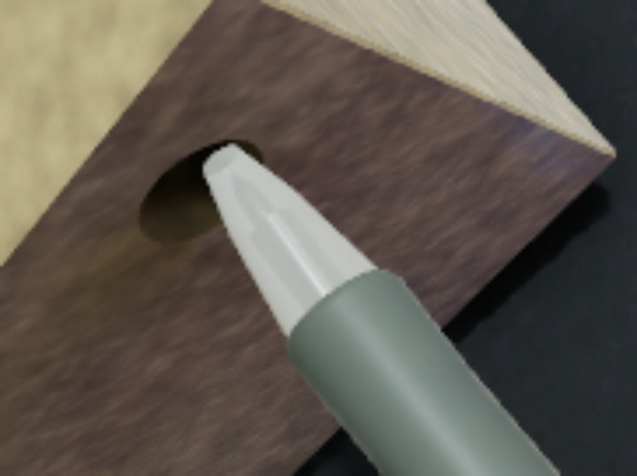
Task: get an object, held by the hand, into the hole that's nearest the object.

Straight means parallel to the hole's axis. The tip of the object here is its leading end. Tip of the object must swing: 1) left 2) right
2

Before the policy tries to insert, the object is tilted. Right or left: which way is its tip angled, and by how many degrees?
Left, 2 degrees

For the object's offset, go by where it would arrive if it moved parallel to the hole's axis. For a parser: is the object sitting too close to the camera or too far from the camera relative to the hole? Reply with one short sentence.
It is too close to the camera.

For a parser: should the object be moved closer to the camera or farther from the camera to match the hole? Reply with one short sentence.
It should be moved farther from the camera.

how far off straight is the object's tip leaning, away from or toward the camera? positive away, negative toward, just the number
-6°

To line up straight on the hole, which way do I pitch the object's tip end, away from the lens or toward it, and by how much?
Away from the lens, 6°

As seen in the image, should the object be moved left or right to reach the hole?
Left

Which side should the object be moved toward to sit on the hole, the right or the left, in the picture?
left

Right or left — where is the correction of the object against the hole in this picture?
Left
